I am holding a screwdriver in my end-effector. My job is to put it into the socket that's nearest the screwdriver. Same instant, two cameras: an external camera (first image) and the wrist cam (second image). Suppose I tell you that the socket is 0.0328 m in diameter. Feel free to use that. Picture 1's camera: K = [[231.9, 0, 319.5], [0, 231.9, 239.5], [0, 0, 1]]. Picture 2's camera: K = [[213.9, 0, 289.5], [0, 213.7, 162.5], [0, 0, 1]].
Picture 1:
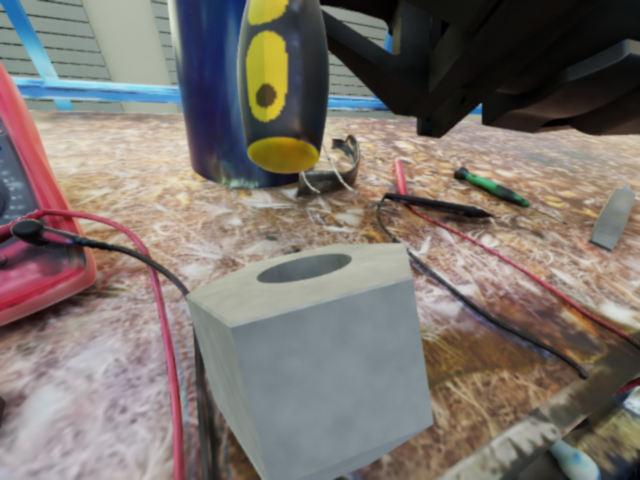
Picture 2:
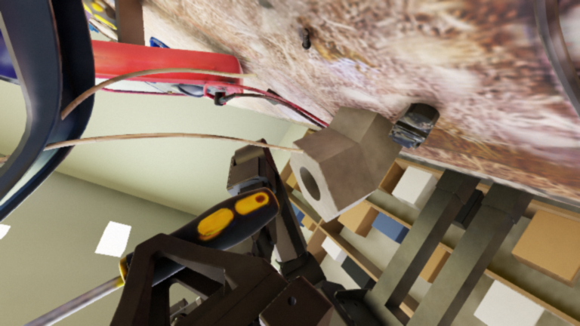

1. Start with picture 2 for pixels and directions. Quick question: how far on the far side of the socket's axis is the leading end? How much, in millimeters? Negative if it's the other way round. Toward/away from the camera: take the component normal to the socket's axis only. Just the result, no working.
-2.8

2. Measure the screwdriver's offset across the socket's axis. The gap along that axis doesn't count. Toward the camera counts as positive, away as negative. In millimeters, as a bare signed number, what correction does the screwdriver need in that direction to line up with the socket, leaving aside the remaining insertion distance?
-2.8

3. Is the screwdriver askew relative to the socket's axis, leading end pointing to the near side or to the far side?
Far side

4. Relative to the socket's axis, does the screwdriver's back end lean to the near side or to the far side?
Near side

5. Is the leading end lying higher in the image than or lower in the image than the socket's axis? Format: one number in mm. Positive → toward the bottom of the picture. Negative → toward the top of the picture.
-2.3
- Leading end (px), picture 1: [284, 165]
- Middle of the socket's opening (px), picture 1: [304, 266]
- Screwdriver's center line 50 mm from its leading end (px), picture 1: [285, 34]
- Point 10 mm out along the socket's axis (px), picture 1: [299, 238]
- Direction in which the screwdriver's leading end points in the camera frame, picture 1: [0.01, 0.99, -0.11]
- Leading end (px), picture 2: [272, 199]
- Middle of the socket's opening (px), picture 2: [309, 183]
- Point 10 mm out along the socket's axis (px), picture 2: [299, 188]
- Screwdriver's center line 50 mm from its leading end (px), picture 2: [213, 231]
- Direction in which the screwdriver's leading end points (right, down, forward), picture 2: [0.77, -0.34, 0.54]
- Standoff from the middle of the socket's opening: 35.0 mm
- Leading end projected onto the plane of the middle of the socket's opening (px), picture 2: [309, 180]
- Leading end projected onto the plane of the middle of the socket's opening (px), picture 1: [304, 264]
